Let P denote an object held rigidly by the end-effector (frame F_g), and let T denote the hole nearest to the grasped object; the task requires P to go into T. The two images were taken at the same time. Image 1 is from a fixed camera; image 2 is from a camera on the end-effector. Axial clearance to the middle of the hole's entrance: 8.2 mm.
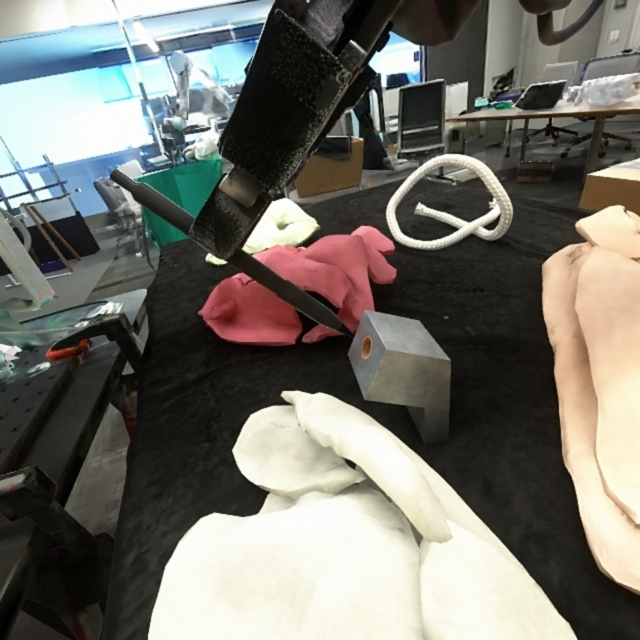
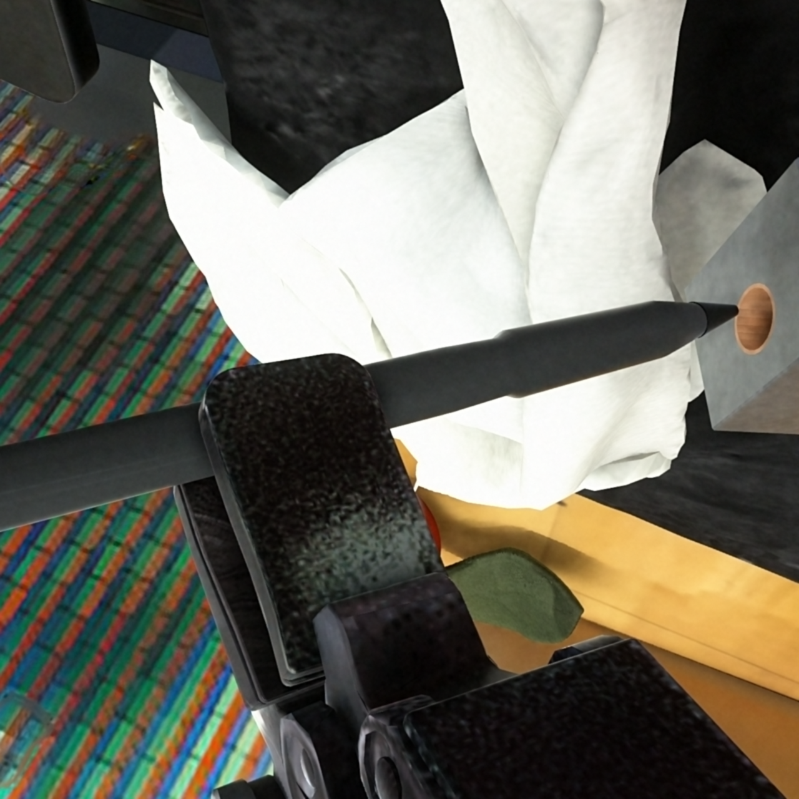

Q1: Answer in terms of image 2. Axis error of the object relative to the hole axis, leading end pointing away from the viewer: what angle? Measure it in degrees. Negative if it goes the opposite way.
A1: 18
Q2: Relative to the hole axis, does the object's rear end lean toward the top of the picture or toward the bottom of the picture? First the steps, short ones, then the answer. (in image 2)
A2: Leading end at [734, 310]
50 mm back along its center line: [506, 365]
If it were straight, that would be at [465, 290]
The difference has a component of 68.6 px toward the bottom of the picture
At about 6.15 px/mm, that's 68.6 / 6.15 = 11.2 mm
Its rear end leans asin(11.2 / 50) = 13° that way, so its leading end points toward the top of the picture
Final answer: down
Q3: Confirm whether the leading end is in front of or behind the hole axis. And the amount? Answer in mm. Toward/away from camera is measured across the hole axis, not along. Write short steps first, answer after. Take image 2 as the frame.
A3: Image 2: leading end at [734, 310], hole at [754, 319]
Image 1: leading end at [352, 335], hole at [366, 347]
Let g be the gap along the axis, d the offset away from image 2's camera, and s the offset downward in image 2
s ≈ -1.3 mm
In image 2 it looks 3.5 mm out along the axis: 0.85 g + 0.52 d = 3.5
In image 1 it looks -5.4 mm across the axis (down is positive): 0.89 d - 0.45 s = -5.4
Solving: g = 8.2 mm, d = -6.7 mm
Final answer: 6.7 mm in front
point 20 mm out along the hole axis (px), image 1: [334, 341]
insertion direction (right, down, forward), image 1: [0.95, 0.18, 0.26]
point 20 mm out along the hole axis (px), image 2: [655, 312]
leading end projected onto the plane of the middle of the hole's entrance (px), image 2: [775, 313]
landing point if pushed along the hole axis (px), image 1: [365, 337]
